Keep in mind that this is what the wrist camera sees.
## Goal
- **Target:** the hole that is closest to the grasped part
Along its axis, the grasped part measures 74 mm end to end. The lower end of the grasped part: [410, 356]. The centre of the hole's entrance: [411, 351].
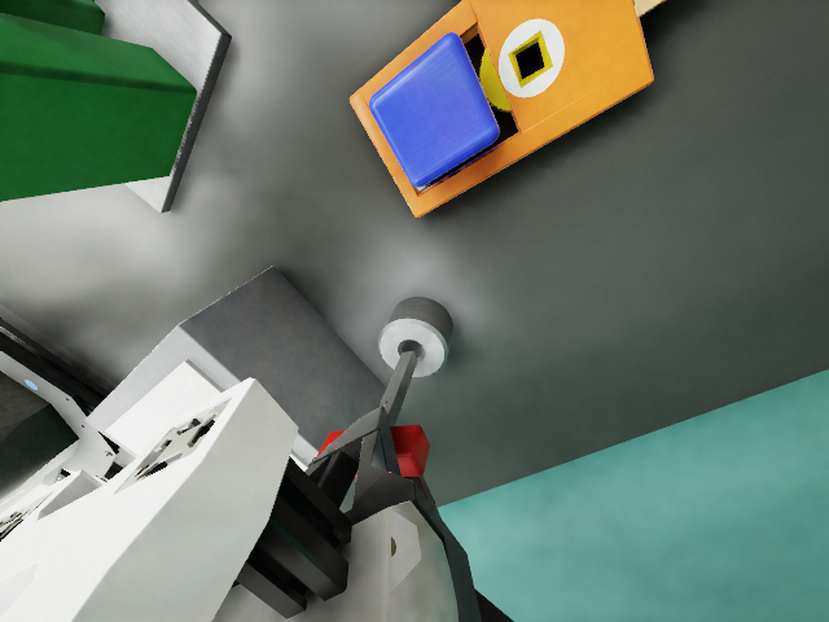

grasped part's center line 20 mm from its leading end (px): [401, 378]
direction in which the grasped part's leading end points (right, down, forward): [0.23, -0.48, 0.85]
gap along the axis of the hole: 5.0 mm
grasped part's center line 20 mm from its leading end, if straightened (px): [401, 379]
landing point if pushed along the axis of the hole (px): [411, 351]

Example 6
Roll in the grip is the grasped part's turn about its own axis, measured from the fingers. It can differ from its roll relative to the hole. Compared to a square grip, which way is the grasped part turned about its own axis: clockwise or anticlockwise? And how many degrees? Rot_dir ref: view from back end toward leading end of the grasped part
Can't tell exactly from this view: somewhere between 17.0° clockwise and 13.0° anticlockwise. A closer look or another angle would help.
